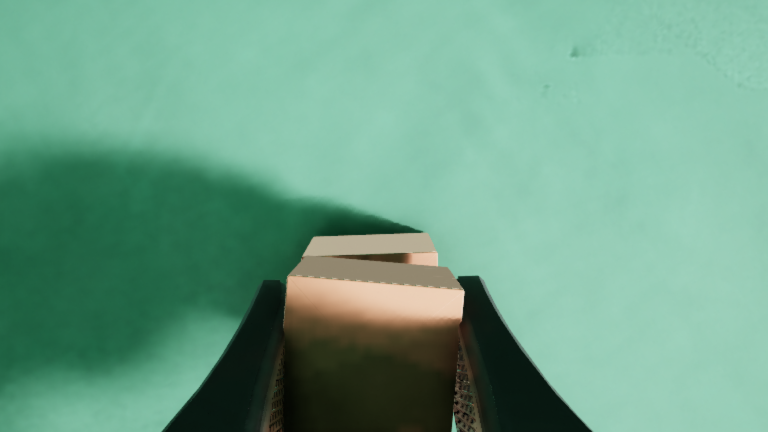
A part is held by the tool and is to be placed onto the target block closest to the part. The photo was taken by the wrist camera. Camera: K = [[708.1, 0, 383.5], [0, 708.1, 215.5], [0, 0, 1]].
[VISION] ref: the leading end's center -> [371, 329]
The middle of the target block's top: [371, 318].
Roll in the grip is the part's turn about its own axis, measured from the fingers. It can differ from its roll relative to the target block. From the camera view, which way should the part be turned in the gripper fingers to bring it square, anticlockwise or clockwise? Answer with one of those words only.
anticlockwise

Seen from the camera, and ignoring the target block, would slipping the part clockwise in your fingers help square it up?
No

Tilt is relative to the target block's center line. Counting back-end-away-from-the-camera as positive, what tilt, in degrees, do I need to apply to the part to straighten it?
4 degrees

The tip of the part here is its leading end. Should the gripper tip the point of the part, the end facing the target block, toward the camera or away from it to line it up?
Toward the camera

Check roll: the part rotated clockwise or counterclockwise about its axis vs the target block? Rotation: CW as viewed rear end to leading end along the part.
clockwise
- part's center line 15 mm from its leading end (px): [370, 346]
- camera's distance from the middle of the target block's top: 16.2 cm
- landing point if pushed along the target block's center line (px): [371, 318]
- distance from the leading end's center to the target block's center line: 0.1 mm
